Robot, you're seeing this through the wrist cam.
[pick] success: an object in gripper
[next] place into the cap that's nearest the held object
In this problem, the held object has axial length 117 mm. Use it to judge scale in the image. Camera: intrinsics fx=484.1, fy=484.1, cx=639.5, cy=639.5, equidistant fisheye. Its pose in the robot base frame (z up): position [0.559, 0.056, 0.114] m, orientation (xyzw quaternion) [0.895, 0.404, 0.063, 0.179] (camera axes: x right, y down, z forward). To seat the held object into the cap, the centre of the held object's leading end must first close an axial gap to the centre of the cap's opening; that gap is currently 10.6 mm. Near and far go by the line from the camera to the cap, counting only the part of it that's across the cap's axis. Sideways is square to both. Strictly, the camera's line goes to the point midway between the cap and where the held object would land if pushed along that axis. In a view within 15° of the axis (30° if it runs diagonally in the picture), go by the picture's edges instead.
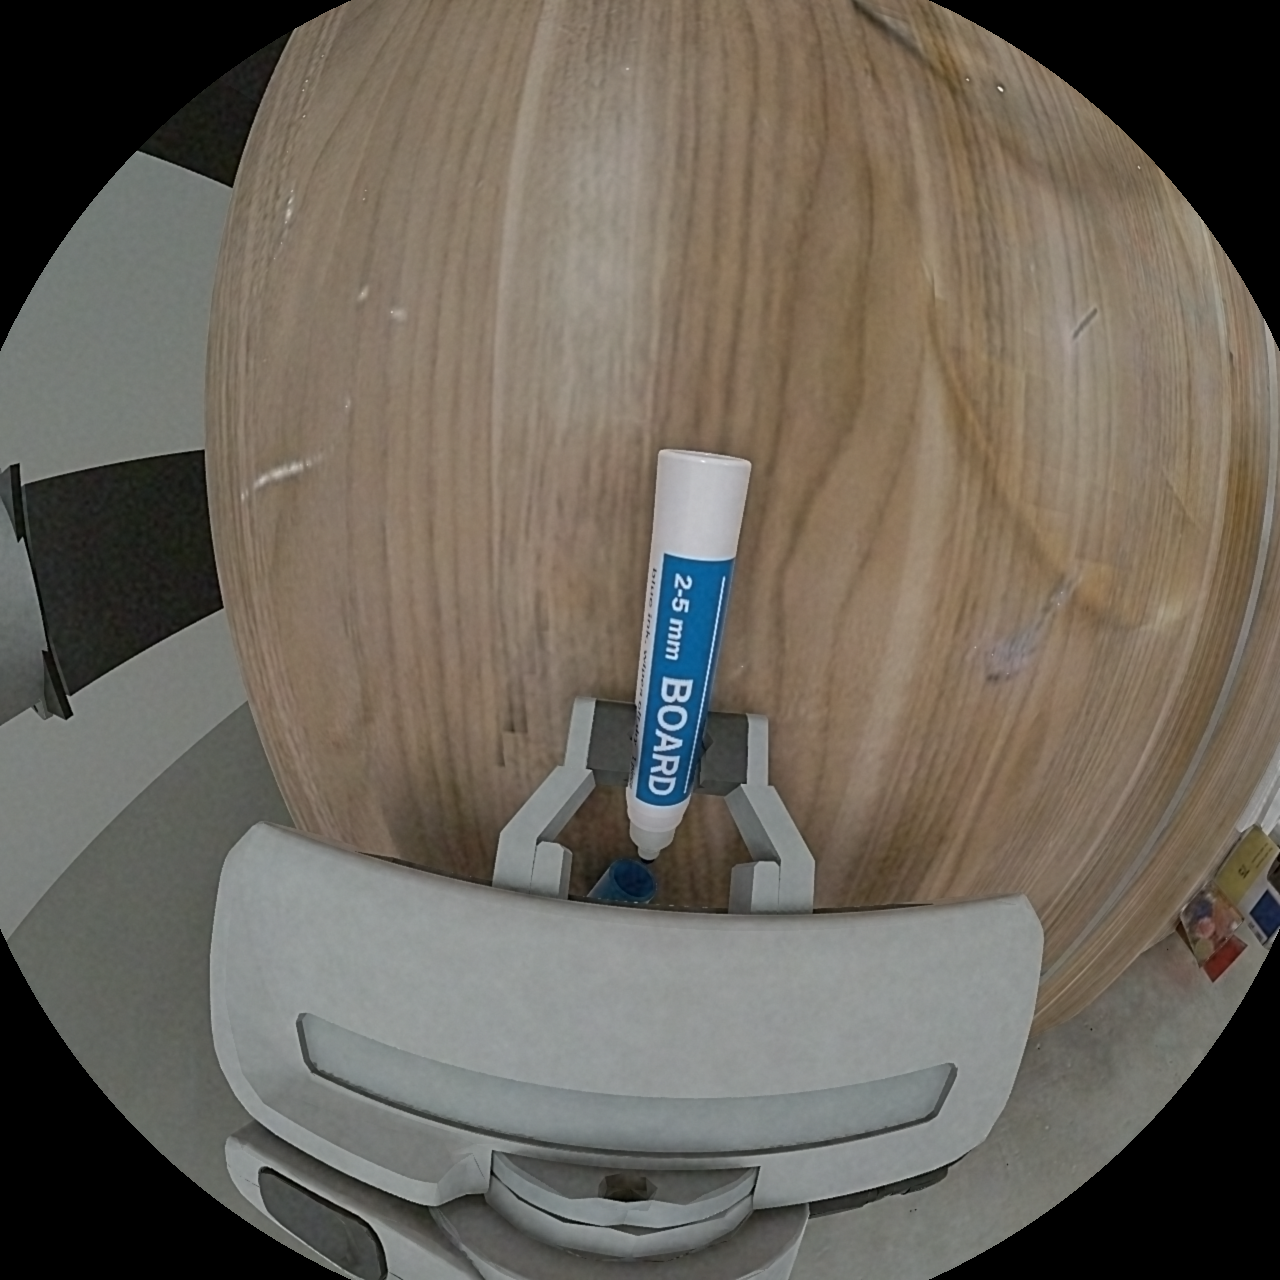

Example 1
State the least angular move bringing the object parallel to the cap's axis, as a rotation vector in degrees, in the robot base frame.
[-4, -1, -22]

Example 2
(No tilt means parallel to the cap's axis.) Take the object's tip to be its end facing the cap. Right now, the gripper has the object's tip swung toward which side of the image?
Right

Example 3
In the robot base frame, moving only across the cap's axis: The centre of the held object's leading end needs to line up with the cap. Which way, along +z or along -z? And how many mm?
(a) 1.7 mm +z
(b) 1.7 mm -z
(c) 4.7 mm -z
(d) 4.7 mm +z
b

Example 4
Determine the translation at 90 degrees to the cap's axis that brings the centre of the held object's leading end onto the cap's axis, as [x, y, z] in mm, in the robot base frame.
[0.8, 0.3, -1.7]

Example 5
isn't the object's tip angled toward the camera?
no

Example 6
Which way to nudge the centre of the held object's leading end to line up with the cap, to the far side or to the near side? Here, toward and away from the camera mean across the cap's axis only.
Far side

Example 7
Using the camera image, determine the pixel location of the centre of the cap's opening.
(633, 879)

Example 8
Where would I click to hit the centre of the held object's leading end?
(646, 864)

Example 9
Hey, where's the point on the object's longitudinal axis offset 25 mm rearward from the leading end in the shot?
(655, 809)

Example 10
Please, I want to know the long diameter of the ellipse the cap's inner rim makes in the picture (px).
44

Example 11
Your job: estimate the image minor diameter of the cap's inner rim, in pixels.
30

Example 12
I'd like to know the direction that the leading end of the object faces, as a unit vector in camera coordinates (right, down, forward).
[-0.09, 0.90, 0.43]
